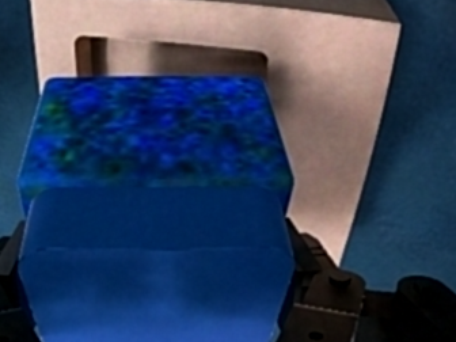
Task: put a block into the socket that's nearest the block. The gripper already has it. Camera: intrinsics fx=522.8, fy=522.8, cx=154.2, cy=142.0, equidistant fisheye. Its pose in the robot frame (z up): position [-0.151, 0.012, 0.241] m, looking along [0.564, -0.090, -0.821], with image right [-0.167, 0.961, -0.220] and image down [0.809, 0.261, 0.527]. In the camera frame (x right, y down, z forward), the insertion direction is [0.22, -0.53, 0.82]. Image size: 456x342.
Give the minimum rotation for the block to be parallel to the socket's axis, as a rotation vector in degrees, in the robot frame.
[14, -4, 0]

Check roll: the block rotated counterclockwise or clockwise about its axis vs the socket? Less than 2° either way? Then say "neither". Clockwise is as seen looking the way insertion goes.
neither

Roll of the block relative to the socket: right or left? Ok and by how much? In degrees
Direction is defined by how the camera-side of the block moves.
Right, 0.6°

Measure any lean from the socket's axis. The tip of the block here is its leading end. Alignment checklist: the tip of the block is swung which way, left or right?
left

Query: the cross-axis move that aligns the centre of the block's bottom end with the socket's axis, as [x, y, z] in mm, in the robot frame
[-0.3, 0.0, 0.0]

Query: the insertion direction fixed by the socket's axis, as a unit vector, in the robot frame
[0.00, 0.00, -1.00]

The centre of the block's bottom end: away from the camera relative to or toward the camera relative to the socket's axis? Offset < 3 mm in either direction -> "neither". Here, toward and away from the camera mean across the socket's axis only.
neither

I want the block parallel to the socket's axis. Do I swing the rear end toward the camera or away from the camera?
Toward
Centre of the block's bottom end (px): (154, 160)
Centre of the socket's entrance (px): (167, 128)
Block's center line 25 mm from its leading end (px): (155, 218)
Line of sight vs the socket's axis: 32.9°
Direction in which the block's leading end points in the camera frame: [-0.01, -0.63, 0.77]
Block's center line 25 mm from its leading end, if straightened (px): (135, 209)
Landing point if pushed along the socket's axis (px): (166, 129)
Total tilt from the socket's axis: 14.7°
